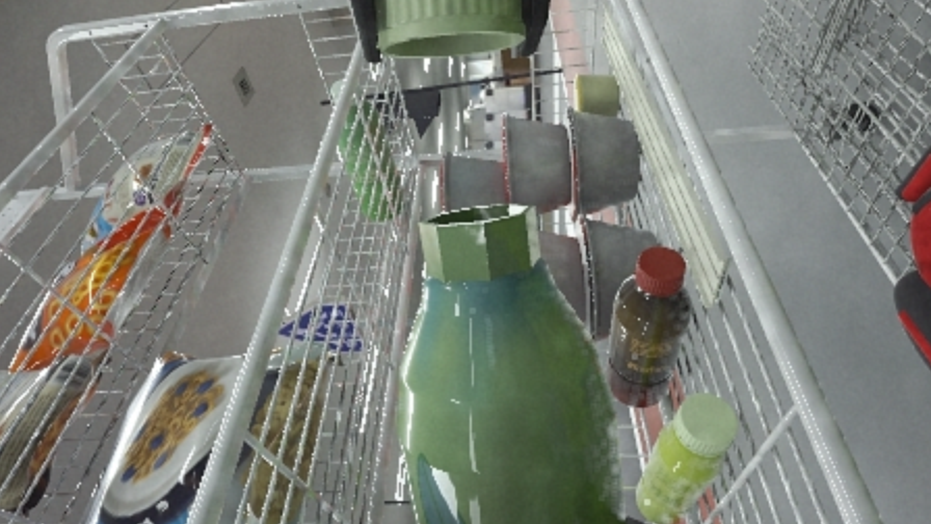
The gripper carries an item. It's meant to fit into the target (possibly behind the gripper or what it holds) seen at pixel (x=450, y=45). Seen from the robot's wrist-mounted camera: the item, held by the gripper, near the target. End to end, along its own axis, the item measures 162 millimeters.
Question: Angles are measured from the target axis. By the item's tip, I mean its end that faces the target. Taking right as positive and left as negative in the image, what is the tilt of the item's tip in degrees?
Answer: -3°
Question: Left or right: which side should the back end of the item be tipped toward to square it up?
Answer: Left
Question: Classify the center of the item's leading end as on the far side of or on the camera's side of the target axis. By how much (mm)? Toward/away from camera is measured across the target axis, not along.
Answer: Hard to tell from this view: probably between 3.0 mm to the camera's side and 9.0 mm to the far side. I'd look again from closer, or from another side.
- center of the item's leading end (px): [476, 213]
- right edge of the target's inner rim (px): [516, 39]
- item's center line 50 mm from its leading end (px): [505, 412]
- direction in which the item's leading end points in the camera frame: [-0.14, -0.97, -0.18]
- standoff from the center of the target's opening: 36.9 mm
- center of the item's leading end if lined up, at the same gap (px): [466, 214]
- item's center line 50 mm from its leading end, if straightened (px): [494, 411]
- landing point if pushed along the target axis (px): [461, 44]
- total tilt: 3 degrees
